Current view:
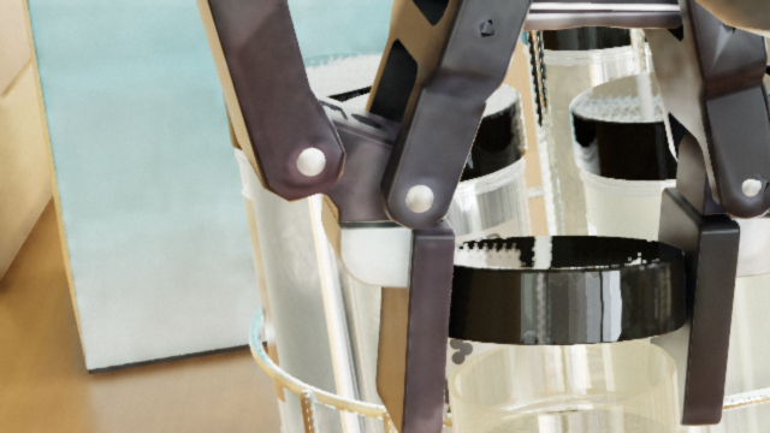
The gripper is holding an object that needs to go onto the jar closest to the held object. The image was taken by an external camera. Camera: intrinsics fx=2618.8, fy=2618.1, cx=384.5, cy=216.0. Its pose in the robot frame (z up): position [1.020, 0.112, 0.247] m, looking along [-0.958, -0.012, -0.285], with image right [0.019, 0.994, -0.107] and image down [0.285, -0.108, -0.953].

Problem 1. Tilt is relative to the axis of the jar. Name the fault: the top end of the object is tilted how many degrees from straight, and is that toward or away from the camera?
10 degrees away from the camera
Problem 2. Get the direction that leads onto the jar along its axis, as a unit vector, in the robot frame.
[0.00, 0.00, -1.00]
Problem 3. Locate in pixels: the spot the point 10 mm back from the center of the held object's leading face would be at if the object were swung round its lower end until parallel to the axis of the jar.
(549, 268)
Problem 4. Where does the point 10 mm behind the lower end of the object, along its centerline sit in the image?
(553, 266)
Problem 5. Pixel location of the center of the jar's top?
(561, 373)
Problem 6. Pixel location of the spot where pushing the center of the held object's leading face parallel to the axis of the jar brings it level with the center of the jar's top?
(559, 373)
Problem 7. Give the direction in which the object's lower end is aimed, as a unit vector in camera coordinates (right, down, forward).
[0.02, 0.99, 0.12]
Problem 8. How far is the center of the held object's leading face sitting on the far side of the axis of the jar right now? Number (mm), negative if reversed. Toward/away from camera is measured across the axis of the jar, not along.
0
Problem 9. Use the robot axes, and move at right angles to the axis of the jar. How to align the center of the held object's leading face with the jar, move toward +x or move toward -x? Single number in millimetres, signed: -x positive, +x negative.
0
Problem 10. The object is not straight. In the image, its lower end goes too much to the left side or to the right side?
left
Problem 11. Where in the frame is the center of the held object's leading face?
(554, 323)
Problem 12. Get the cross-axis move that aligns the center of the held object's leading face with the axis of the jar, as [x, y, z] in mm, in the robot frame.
[0.0, 0.4, 0.0]
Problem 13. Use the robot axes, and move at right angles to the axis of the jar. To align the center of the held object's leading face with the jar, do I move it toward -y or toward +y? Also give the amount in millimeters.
0 mm
